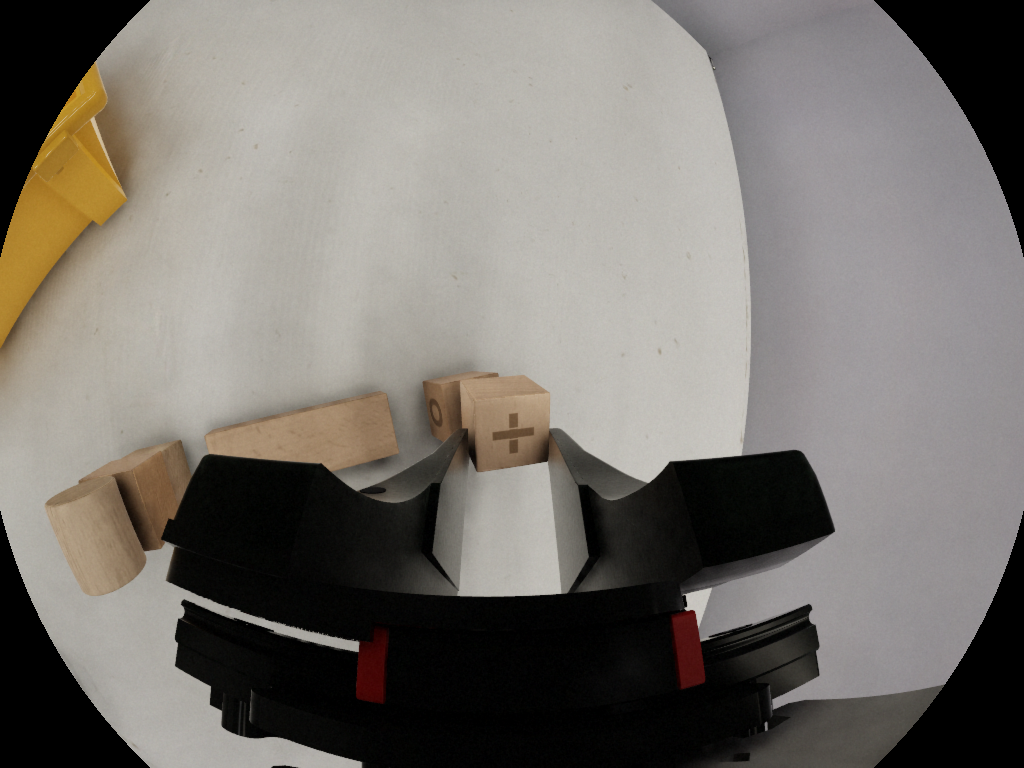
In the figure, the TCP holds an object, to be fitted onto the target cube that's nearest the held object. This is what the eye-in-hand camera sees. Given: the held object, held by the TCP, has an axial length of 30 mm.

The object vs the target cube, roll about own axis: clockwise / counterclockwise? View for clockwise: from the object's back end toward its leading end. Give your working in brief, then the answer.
Across its leading end, its midline runs from [461, 412] to [524, 405]
Matched to the target cube, that would run from [461, 414] to [524, 403]
So it's rolled about 4° clockwise
Final answer: Clockwise
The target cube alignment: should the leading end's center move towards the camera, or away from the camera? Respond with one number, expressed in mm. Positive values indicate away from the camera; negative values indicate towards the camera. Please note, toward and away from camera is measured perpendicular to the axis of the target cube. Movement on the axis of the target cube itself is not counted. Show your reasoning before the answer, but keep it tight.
Leading end at [493, 408], target cube at [475, 409]
Gap along the axis ≈ 9.1 mm
Pushed straight on, it lands at [484, 406]
Its miss has a component of 7.7 px away from the camera
Scale that way ≈ 1.89 px/mm
Offset = 7.7 / 1.89 = 4.1 mm
Final answer: -4.1
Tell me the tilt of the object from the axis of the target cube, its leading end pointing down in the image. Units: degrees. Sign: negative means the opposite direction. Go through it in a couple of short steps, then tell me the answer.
Leading end at [493, 408]
30 mm back along its center line: [513, 433]
If it were straight, that would be at [530, 417]
The difference has a component of 19.5 px down in the image
At about 2.63 px/mm, that's 19.5 / 2.63 = 7.4 mm
Its back end leans asin(7.4 / 30) = 14° that way, so its leading end points up in the image
Final answer: -14
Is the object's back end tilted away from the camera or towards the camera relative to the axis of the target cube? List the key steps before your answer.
Leading end at [493, 408]
30 mm back along its center line: [513, 433]
If it were straight, that would be at [530, 417]
The difference has a component of 10.5 px towards the camera
At about 2.18 px/mm, that's 10.5 / 2.18 = 4.8 mm
Its back end leans asin(4.8 / 30) = 9° that way, so its leading end points away from the camera
Final answer: Towards
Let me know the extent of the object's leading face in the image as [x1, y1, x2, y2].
[459, 374, 524, 442]
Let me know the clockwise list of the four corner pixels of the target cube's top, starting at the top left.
[440, 384], [499, 371], [507, 432], [451, 448]
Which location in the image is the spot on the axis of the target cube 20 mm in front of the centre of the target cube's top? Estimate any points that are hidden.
[496, 415]
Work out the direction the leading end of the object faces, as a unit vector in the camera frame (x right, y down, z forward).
[-0.30, -0.25, 0.92]
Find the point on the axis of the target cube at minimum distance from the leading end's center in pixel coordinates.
[484, 411]
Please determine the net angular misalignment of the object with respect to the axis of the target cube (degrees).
17
